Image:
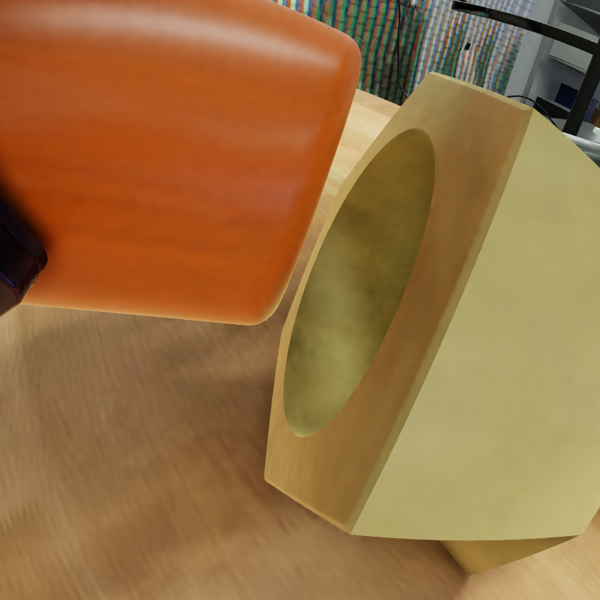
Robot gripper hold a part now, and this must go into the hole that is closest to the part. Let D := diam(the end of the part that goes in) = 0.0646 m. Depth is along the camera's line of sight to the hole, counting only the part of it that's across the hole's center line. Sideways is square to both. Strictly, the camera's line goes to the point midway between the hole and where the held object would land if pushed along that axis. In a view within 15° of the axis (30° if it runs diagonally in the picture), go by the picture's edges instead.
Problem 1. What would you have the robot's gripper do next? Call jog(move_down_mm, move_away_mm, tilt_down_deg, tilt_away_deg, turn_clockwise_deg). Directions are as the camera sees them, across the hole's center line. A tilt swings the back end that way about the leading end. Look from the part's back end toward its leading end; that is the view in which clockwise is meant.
jog(14.8, 5.3, -5, -1, 0)
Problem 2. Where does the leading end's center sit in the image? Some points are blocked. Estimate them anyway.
(310, 183)
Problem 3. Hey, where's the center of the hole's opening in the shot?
(339, 274)
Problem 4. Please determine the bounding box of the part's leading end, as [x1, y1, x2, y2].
[271, 50, 368, 322]
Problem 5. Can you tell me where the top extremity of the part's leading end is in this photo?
(356, 61)
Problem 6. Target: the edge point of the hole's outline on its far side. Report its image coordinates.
(317, 254)
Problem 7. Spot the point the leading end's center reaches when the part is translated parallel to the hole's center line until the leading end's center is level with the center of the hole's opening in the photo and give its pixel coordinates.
(374, 211)
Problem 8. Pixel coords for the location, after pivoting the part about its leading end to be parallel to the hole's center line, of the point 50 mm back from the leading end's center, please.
(82, 108)
